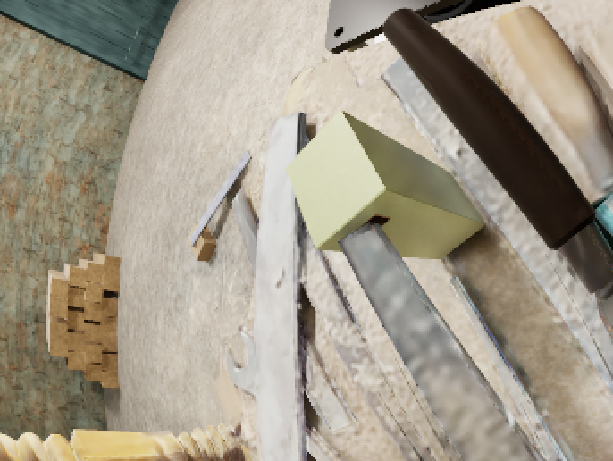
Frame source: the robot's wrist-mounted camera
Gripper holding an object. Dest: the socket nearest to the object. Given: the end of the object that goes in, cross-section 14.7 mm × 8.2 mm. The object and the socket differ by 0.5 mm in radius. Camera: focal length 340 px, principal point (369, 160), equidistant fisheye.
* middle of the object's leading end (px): (357, 231)
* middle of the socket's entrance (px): (366, 230)
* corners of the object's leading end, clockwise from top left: (336, 241), (367, 217), (377, 221), (348, 244)

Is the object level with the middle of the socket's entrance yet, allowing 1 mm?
yes
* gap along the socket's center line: 1 mm
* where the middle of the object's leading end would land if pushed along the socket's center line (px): (357, 230)

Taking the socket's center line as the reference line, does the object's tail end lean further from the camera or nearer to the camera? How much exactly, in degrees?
further, 2°

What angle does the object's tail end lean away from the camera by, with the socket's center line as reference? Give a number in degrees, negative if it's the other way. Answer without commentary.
+2

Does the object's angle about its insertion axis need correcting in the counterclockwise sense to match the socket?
Yes.

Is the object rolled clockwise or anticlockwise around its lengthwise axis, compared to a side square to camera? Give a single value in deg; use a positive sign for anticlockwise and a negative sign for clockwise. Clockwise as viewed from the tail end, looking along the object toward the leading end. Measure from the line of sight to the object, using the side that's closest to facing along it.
+19
